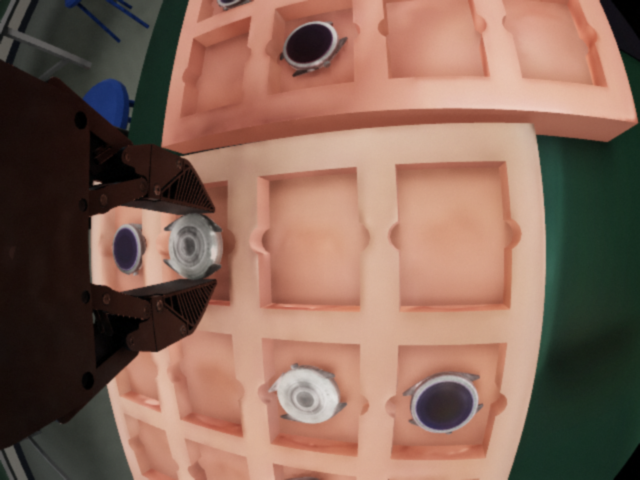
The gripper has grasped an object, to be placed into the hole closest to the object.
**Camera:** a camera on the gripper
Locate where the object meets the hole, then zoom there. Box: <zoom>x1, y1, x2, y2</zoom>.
<zoom>110, 130, 320, 340</zoom>
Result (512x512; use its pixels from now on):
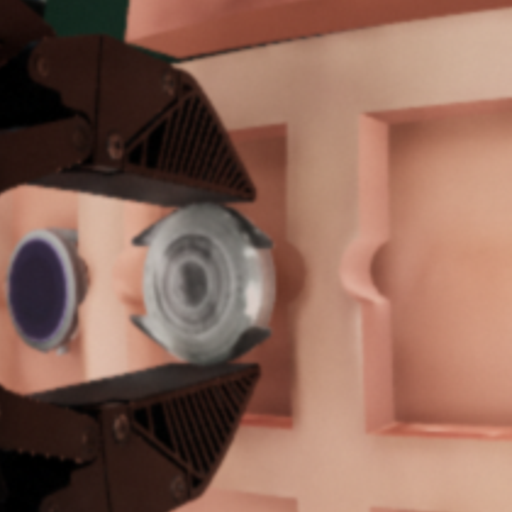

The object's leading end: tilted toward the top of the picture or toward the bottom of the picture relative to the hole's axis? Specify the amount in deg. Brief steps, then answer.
Leading end at [215, 283]
10 mm back along its center line: [191, 284]
If it were straight, that would be at [191, 284]
The difference has a component of 0.3 px toward the top of the picture
At about 3.95 px/mm, that's 0.3 / 3.95 = 0.1 mm
Its back end leans asin(0.1 / 10) = 1° that way, so its leading end points toward the bottom of the picture
So: Down, 1°

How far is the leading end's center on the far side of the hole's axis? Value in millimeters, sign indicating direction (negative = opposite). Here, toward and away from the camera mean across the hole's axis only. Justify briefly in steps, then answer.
Leading end at [215, 283], hole at [200, 278]
Gap along the axis ≈ 3.0 mm
Pushed straight in, it lands at [222, 283]
Its miss has a component of 22.2 px to the near side
Scale that way ≈ 2.79 px/mm
Offset = 22.2 / 2.79 = 8.0 mm
So: -8.0

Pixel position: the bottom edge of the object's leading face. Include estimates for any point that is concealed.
[218, 362]

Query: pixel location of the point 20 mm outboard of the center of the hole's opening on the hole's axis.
[150, 280]
